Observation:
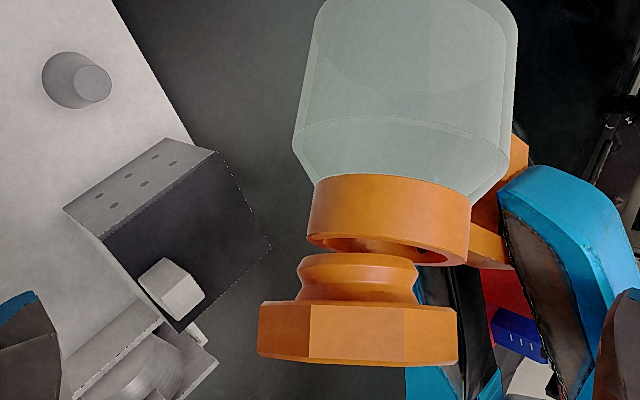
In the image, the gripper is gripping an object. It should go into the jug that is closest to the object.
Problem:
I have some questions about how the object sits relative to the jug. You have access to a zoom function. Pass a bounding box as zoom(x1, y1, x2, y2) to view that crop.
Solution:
zoom(240, 120, 520, 400)
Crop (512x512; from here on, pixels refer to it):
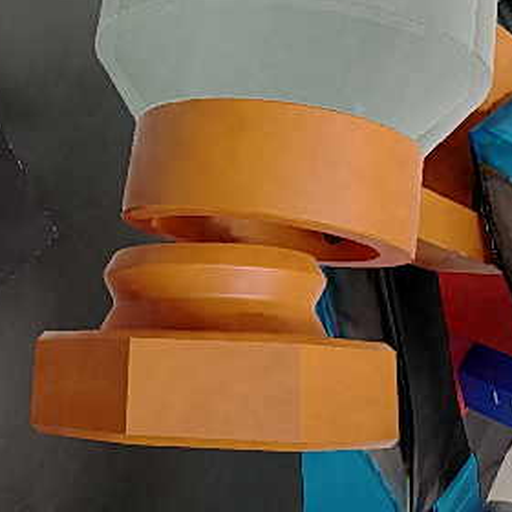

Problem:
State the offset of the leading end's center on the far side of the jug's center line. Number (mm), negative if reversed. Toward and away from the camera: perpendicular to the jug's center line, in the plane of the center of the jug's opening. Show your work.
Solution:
Leading end at (213, 258), jug at (263, 240)
Gap along the axis ≈ 3.6 mm
Pushed straight in, it lands at (217, 232)
Its miss has a component of 0.9 px toward the camera
Scale that way ≈ 1.06 px/mm
Offset = 0.9 / 1.06 = 0.8 mm
So: -0.8

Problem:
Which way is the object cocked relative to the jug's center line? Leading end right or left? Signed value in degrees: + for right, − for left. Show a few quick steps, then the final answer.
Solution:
Leading end at (213, 258)
20 mm back along its center line: (211, 411)
If it were straight, that would be at (192, 409)
The difference has a component of 19.4 px right
At about 7.67 px/mm, that's 19.4 / 7.67 = 2.5 mm
Its back end leans asin(2.5 / 20) = 7° that way, so its leading end points left
So: -7

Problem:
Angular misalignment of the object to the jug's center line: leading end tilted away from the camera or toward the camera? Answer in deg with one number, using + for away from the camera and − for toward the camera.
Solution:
1

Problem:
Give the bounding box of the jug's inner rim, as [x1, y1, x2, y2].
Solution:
[150, 215, 380, 262]

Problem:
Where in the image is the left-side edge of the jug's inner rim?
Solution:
(150, 223)

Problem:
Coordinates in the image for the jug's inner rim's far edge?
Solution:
(258, 254)

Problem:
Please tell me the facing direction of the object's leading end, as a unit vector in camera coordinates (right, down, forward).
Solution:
[0.04, -0.96, 0.27]

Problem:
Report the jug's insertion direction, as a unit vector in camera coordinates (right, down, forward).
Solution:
[0.16, -0.96, 0.23]

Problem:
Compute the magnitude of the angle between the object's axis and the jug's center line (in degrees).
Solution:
7
